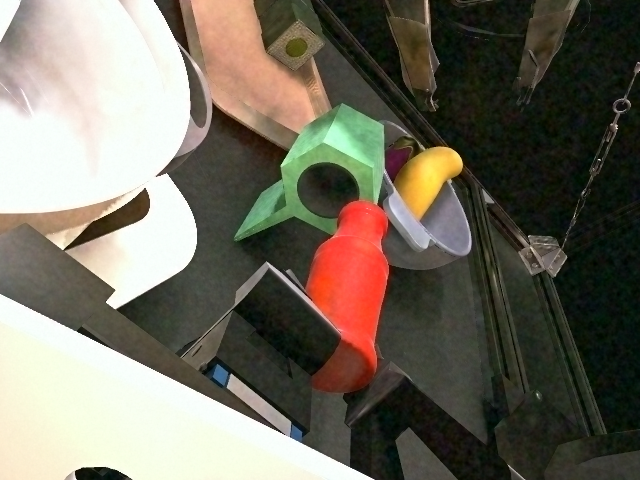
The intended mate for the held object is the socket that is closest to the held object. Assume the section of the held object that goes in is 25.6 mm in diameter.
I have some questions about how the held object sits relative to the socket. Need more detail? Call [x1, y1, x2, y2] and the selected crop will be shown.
[160, 60, 510, 410]
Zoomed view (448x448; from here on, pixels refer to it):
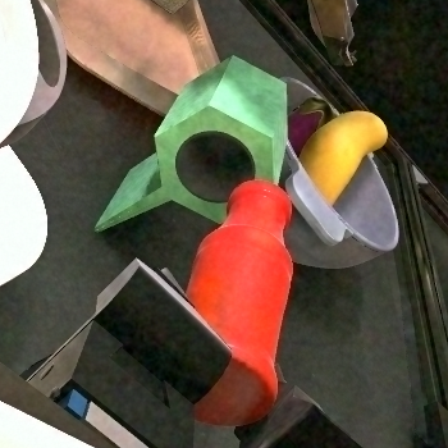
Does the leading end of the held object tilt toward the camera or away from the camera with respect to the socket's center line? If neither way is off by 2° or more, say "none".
Toward
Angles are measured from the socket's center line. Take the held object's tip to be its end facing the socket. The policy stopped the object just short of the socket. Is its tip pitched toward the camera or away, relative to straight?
Its tip is pitched toward the camera.
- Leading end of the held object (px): (260,204)
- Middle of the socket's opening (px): (214,168)
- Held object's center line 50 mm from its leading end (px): (230,312)
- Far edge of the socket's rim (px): (206,198)
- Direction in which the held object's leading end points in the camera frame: [0.23, -0.63, 0.74]
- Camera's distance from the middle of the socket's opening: 22.8 cm
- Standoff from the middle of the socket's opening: 19.7 mm
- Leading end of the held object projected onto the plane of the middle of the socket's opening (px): (267,175)
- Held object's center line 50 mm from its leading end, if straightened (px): (237,301)
